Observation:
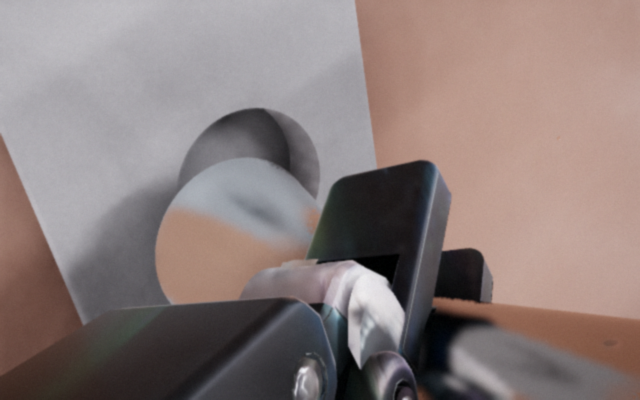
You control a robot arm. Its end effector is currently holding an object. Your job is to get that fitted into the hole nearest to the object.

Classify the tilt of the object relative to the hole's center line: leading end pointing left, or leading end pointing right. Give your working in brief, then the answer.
Leading end at [240, 244]
50 mm back along its center line: [369, 320]
If it were straight, that would be at [357, 340]
The difference has a component of 13.2 px right
At about 4.8 px/mm, that's 13.2 / 4.8 = 2.8 mm
Its back end leans asin(2.8 / 50) = 3° that way, so its leading end points left
Answer: left
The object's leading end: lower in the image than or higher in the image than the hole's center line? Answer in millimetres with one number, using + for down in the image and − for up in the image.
6.4
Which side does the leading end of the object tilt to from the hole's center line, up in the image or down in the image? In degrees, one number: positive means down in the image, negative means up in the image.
4
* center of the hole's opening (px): [253, 186]
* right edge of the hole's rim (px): [319, 174]
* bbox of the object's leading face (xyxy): [154, 157, 312, 327]
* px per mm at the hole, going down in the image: 3.3
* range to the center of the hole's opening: 16.5 cm
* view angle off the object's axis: 32°
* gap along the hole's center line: 22.5 mm
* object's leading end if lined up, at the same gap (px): [291, 209]
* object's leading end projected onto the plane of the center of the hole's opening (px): [207, 216]
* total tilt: 5°
